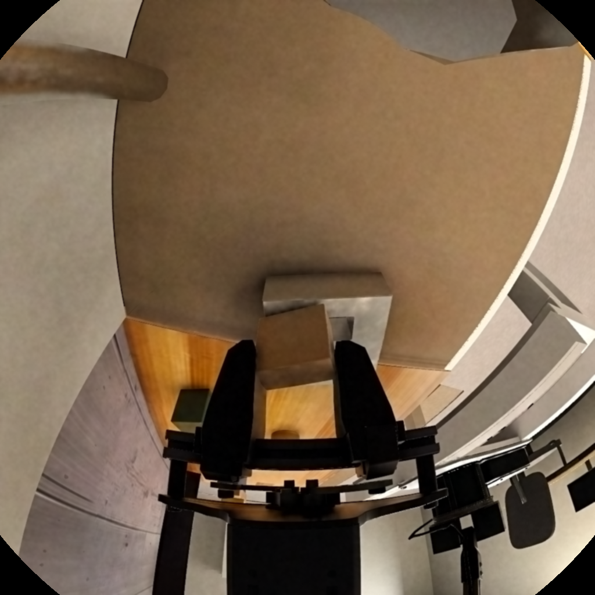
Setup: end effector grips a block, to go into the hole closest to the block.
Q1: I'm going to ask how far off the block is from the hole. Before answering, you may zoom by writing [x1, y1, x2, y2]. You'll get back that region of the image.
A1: [200, 270, 390, 460]
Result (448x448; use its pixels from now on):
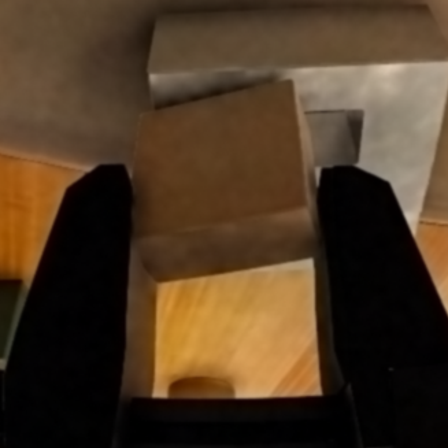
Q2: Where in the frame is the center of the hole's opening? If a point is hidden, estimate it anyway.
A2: (286, 141)
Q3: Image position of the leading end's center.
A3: (225, 121)
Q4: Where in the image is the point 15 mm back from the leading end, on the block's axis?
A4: (225, 182)
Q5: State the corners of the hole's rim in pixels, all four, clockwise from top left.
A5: (206, 116), (364, 108), (358, 164), (212, 171)
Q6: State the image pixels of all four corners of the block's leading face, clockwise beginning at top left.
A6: (139, 112), (292, 76), (310, 129), (167, 160)
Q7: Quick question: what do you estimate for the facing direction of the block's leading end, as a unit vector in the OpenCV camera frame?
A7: [0.00, -0.64, 0.77]
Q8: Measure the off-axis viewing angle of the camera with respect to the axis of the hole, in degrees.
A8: 42.8°
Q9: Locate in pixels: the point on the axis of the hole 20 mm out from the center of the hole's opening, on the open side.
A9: (294, 218)
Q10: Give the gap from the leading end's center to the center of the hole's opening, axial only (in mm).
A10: 1.8 mm
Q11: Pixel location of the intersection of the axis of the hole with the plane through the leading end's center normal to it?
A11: (286, 148)
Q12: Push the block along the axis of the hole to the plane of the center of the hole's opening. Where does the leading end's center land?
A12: (225, 114)
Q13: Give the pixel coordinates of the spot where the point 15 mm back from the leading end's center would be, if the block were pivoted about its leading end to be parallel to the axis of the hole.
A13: (225, 178)
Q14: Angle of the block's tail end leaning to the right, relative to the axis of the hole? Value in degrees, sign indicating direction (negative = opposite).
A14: -0.5
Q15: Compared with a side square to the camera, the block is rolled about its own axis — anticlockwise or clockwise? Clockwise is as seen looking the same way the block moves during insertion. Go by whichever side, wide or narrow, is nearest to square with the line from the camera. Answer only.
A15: Anticlockwise
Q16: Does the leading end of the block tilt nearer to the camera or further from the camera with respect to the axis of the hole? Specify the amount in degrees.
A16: Nearer, 4.4°
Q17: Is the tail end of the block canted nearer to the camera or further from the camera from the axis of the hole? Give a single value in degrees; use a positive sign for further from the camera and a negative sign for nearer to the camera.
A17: 4.4
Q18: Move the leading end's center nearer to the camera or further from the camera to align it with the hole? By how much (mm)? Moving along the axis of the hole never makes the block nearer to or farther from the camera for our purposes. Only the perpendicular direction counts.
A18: Further, 7.9 mm
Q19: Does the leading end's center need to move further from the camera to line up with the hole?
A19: Yes
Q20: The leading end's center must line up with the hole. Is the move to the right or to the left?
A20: Right
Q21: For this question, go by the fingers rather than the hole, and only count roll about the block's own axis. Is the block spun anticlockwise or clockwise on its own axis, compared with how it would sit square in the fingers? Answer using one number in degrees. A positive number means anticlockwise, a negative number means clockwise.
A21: 14.5
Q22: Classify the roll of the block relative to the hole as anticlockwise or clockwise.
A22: Anticlockwise
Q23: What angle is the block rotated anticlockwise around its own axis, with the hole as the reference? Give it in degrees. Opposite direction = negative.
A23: 14.9
